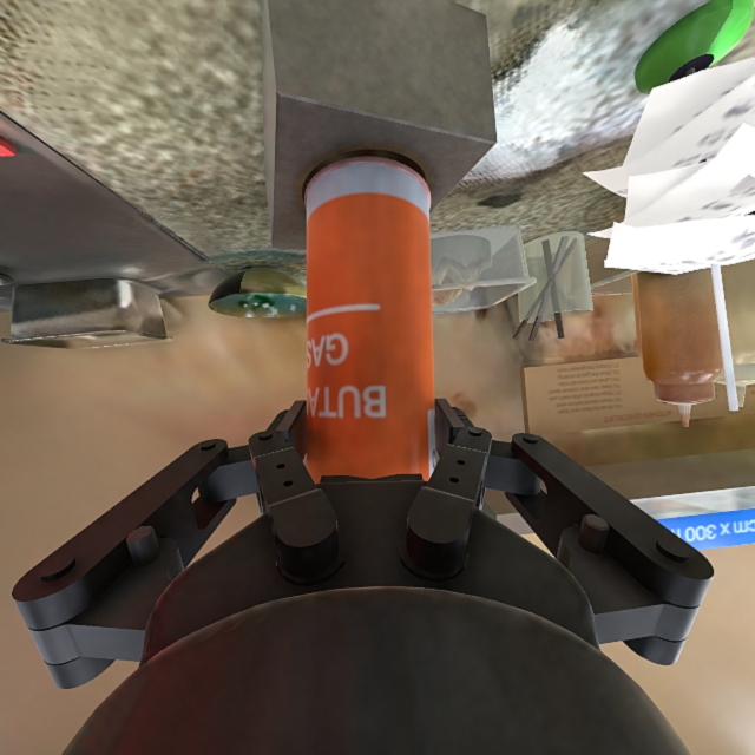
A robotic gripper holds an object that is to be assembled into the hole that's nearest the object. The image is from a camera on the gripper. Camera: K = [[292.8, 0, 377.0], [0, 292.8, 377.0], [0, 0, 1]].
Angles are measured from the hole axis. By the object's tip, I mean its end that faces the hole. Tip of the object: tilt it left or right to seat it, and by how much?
Left by 4°

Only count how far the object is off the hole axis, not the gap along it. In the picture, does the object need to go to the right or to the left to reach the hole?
It needs to go to the left.

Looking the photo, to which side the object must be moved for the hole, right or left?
Left

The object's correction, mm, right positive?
-1.2 mm

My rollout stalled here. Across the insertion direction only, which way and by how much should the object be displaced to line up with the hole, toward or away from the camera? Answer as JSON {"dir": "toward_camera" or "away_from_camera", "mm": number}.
{"dir": "away_from_camera", "mm": 2.8}

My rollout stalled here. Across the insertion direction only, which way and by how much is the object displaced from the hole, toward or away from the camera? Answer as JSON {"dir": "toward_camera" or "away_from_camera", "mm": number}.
{"dir": "toward_camera", "mm": 2.8}

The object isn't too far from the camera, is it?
No, it isn't.

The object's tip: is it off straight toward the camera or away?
Away, by 5°.

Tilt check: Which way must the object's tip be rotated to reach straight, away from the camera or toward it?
The tip must be rotated 5° toward the camera.

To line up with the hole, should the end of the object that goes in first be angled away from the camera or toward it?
toward
